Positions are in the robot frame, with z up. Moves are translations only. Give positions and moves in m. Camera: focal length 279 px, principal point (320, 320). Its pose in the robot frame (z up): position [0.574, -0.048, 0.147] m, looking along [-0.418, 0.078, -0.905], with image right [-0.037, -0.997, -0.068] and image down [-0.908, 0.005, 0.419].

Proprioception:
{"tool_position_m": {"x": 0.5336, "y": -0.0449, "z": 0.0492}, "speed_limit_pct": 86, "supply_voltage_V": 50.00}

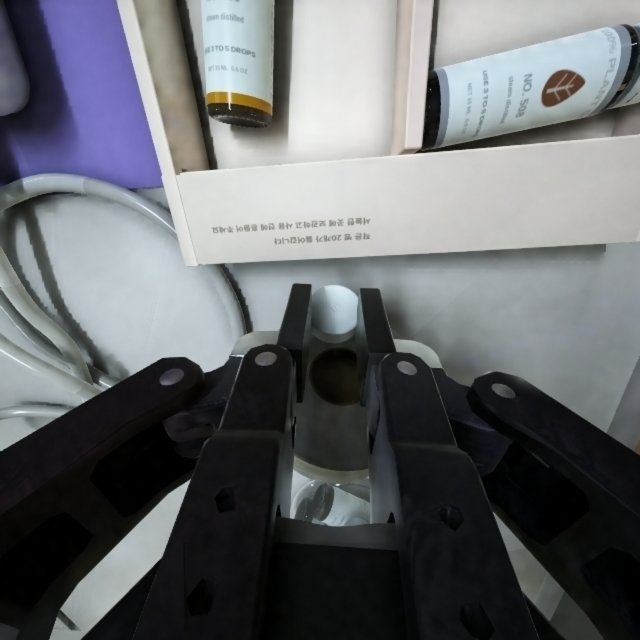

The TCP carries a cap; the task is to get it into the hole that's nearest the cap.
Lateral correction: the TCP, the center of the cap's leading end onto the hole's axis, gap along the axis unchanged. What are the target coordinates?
{"x": 0.5248, "y": -0.0495, "z": 0.0650}
